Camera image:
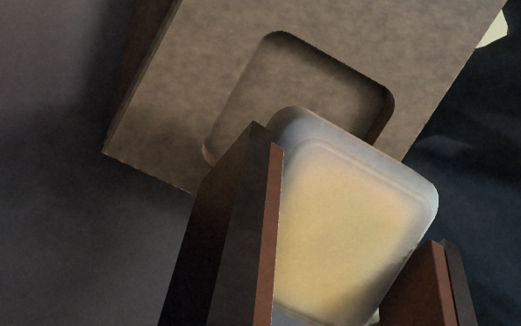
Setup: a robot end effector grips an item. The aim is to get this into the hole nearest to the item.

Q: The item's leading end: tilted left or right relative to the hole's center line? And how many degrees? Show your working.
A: Leading end at (312, 216)
10 mm back along its center line: (327, 234)
If it were straight, that would be at (320, 240)
The difference has a component of 8.1 px right
At about 5.7 px/mm, that's 8.1 / 5.7 = 1.4 mm
Its back end leans asin(1.4 / 10) = 8° that way, so its leading end points left
So: Left, 8°

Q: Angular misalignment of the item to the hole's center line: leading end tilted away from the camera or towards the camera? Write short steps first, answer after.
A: Leading end at (312, 216)
10 mm back along its center line: (327, 234)
If it were straight, that would be at (320, 240)
The difference has a component of 3.7 px towards the camera
At about 4.98 px/mm, that's 3.7 / 4.98 = 0.7 mm
Its back end leans asin(0.7 / 10) = 4° that way, so its leading end points away from the camera
So: Away

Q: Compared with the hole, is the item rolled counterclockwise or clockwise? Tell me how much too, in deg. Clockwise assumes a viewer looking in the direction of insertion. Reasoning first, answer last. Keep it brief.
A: Across its leading end, its midline runs from (267, 291) to (359, 138)
Matched to the hole, that would run from (270, 292) to (356, 136)
So it's rolled about 2° clockwise
So: Clockwise, 2°

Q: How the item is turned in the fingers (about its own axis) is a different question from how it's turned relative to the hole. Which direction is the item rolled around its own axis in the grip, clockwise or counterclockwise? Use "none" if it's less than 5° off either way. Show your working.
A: Across its leading end, its midline runs from (267, 291) to (359, 138)
Square in the fingers, that would run from (264, 289) to (362, 140)
So it's rolled about 3° counterclockwise
So: none

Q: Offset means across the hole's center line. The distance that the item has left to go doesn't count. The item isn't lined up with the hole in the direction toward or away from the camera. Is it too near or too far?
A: Too far

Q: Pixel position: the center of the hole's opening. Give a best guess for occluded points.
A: (299, 127)

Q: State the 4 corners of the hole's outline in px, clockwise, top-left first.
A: (270, 20), (403, 97), (324, 220), (194, 158)

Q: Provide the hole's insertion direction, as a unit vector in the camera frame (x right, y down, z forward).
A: [-0.16, -0.43, 0.89]

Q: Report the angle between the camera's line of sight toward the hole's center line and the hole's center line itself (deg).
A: 21°

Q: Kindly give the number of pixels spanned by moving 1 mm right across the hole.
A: 4.4

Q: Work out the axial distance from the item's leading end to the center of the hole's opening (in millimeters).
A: 35.9 mm

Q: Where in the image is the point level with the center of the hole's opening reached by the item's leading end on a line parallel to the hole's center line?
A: (290, 147)
